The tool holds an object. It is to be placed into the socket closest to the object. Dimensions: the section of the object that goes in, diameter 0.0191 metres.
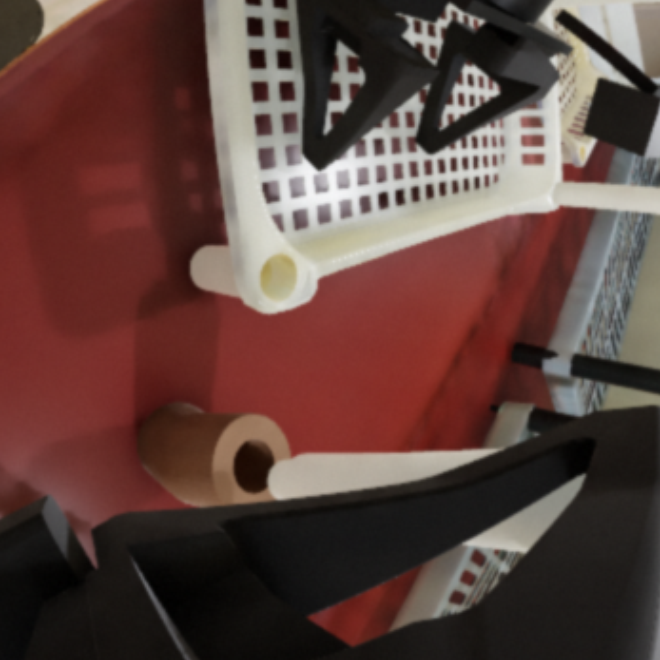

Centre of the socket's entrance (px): (254, 466)
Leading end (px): (287, 480)
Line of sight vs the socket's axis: 41°
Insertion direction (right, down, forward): [-0.84, 0.11, 0.53]
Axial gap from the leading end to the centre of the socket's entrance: 18.3 mm
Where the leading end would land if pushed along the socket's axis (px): (252, 476)
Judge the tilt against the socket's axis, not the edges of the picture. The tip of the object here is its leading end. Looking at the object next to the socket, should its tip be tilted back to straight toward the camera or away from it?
Its tip should be tilted back toward the camera.
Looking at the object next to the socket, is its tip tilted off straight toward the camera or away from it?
Its tip is tilted off away from the camera.
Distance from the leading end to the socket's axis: 3.7 mm
